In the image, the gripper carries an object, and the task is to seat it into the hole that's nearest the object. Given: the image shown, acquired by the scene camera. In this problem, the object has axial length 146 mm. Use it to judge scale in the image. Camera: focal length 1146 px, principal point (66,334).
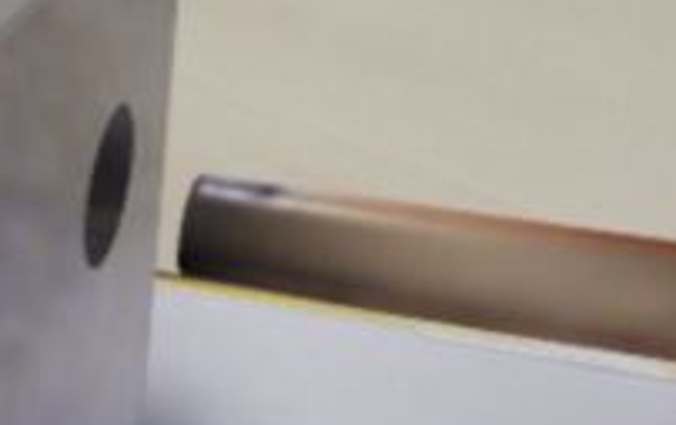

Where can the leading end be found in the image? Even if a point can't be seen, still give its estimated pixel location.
(190,224)
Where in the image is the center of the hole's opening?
(110,187)
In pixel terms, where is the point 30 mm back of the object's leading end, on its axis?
(562,283)
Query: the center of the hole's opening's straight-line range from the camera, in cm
9.7 cm
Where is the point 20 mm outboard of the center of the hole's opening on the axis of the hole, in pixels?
(350,227)
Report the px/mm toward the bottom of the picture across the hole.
12.0
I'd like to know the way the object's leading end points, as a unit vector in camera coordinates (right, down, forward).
[-0.94, -0.18, 0.27]
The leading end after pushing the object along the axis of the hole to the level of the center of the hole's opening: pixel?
(114,211)
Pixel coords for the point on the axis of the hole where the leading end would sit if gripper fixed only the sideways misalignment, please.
(189,200)
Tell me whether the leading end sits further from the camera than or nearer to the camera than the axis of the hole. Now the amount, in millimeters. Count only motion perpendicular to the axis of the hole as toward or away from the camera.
Further, 3.4 mm
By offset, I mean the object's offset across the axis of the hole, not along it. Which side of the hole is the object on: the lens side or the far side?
the far side
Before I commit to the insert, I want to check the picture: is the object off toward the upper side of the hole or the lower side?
It's off toward the lower side in the picture.
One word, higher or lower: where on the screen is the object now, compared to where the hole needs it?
lower
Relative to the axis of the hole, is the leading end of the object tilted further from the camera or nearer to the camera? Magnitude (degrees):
Further, 2 deg
